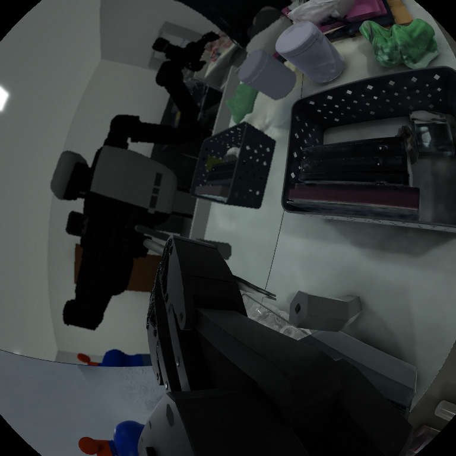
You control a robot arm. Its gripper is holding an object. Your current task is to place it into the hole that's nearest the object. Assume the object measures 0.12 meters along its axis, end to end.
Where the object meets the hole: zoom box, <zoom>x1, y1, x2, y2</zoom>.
<zoom>230, 260, 330, 360</zoom>
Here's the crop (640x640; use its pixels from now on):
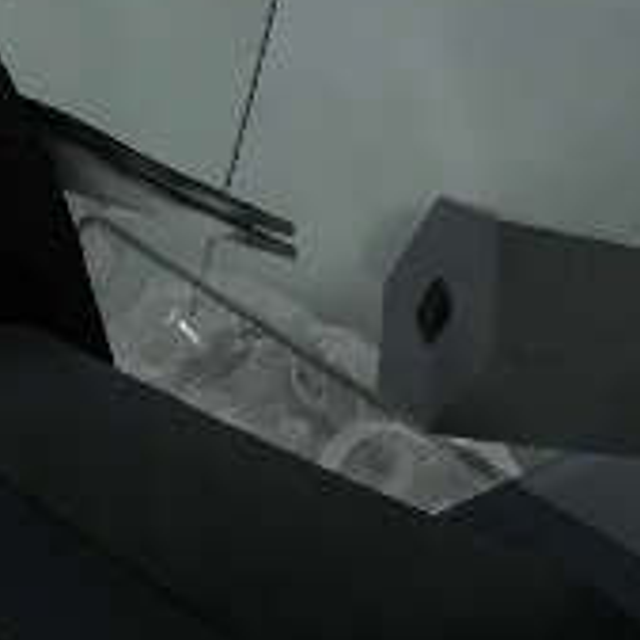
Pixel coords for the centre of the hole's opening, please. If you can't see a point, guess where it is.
x=433, y=310
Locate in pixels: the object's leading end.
x=294, y=241
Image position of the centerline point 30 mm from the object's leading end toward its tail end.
x=93, y=165
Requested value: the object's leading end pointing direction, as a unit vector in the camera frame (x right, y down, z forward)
[0.91, 0.40, 0.05]
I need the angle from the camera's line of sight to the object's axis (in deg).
67°
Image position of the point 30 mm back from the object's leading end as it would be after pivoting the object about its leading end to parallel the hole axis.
x=84, y=192
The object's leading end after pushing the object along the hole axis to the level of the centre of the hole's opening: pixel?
x=429, y=270
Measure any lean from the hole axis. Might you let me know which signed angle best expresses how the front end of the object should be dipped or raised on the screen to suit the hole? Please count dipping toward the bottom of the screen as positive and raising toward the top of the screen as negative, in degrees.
-7°
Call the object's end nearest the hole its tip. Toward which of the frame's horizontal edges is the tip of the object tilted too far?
Toward the bottom edge
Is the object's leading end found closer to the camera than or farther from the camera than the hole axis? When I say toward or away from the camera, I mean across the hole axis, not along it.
Farther
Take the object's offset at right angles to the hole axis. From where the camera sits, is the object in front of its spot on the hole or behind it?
behind
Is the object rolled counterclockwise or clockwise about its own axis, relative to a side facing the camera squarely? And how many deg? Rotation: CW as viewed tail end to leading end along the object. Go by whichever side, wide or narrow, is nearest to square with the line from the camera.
Unclear from this view: somewhere between 51° clockwise and 14° clockwise. I'd look again from closer, or from another side.
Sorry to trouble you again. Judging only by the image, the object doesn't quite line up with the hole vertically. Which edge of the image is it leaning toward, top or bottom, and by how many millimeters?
Top, 5 mm
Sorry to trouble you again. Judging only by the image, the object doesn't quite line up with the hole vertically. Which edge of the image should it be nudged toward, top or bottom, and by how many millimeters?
Bottom, 5 mm
